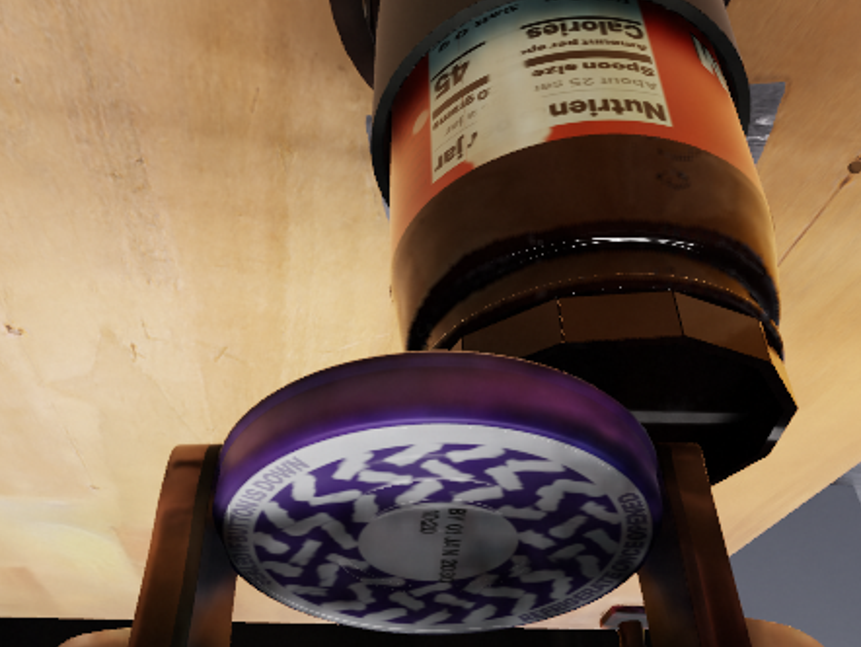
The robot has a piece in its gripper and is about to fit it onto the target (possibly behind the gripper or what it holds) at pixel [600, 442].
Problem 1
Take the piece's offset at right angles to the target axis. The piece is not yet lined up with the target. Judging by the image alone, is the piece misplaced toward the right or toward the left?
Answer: Toward the left
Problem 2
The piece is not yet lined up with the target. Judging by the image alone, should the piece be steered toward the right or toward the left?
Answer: Toward the right
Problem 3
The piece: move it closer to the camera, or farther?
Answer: Farther
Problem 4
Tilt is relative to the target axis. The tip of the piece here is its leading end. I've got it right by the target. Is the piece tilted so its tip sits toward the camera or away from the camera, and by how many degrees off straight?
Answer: Tip away from the camera, 8°
